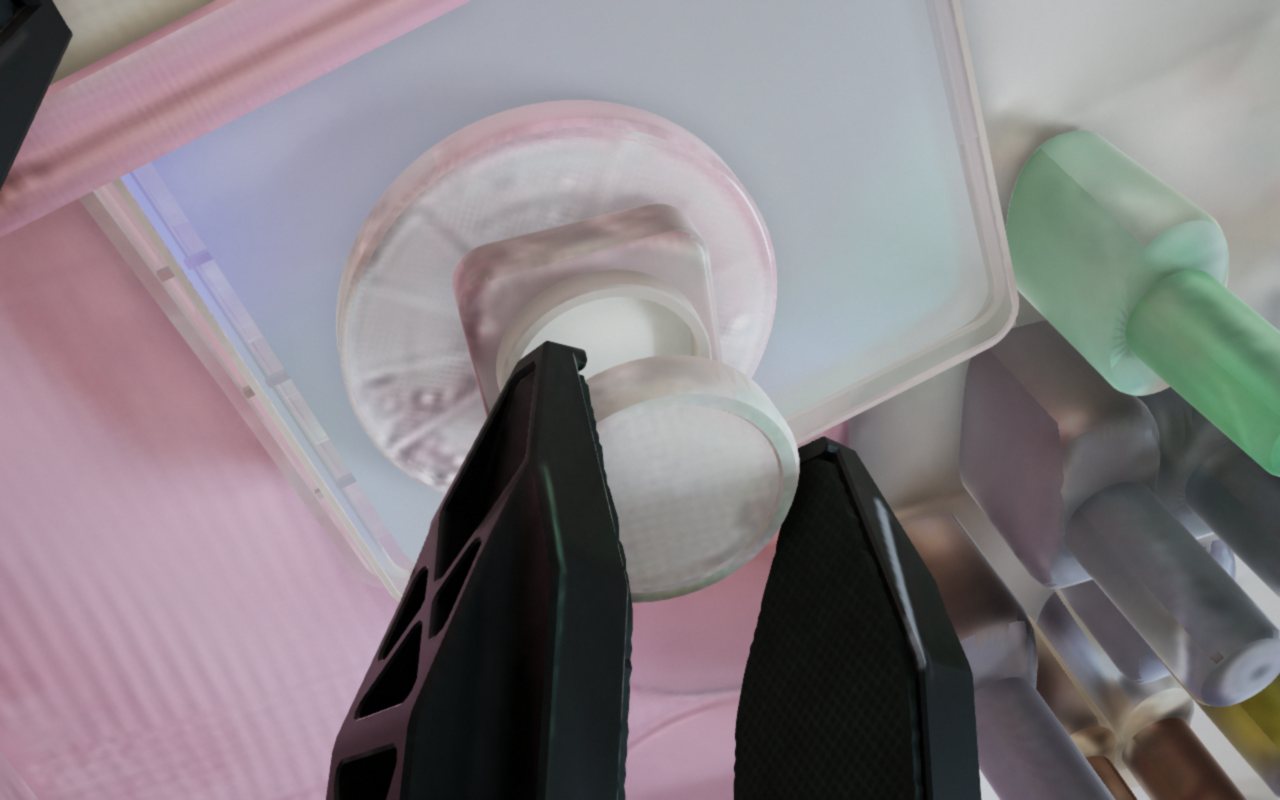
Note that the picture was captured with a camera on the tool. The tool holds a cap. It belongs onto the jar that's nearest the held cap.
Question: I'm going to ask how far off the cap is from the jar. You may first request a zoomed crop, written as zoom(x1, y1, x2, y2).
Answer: zoom(350, 190, 770, 610)
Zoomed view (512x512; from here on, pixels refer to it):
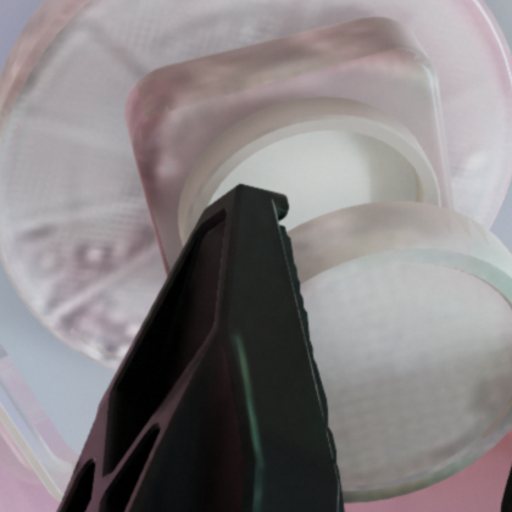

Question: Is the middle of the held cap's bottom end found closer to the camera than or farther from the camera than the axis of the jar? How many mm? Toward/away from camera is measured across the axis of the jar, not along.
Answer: 2 mm farther

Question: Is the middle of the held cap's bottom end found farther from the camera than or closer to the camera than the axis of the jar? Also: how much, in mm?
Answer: 2 mm farther

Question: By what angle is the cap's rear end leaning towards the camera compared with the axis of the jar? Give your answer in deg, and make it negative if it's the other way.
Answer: 1

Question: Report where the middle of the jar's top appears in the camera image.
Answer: (317, 225)

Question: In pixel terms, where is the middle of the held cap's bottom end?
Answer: (366, 339)

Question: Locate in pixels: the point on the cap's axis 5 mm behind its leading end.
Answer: (382, 372)

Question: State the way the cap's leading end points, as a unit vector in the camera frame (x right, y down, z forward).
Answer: [-0.28, -0.55, 0.79]

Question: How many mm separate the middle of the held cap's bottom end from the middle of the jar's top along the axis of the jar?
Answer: 16 mm

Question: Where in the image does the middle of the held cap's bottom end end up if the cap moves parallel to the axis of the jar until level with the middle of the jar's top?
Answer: (321, 242)

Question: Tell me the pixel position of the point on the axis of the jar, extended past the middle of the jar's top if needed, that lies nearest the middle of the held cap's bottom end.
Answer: (362, 322)
